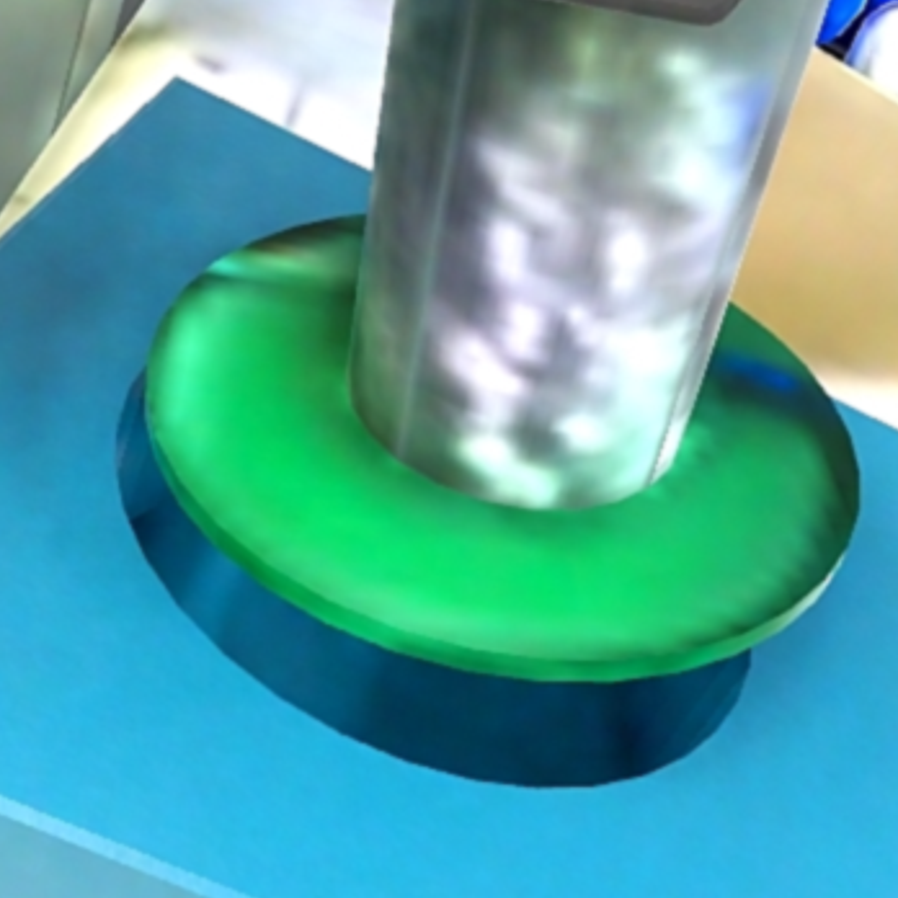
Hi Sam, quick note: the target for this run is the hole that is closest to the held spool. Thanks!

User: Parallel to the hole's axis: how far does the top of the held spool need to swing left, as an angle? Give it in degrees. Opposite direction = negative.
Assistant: -12
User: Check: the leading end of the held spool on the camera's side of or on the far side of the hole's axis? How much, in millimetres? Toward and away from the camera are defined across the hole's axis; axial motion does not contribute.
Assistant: 0 mm
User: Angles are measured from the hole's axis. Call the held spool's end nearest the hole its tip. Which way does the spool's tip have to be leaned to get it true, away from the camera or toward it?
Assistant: Toward
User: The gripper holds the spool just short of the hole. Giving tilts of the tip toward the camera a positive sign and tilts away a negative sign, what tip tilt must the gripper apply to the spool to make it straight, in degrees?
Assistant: +4°
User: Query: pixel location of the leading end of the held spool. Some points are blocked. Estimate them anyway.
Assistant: [512, 418]
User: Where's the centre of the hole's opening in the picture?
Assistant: [457, 513]
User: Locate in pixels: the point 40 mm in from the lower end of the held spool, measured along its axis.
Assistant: [588, 85]
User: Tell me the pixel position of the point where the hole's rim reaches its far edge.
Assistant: [536, 362]
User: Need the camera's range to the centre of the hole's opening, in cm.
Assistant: 17.2 cm
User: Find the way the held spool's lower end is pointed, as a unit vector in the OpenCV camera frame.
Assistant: [-0.20, 0.72, 0.66]
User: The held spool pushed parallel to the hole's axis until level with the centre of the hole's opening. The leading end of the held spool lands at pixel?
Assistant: [460, 517]
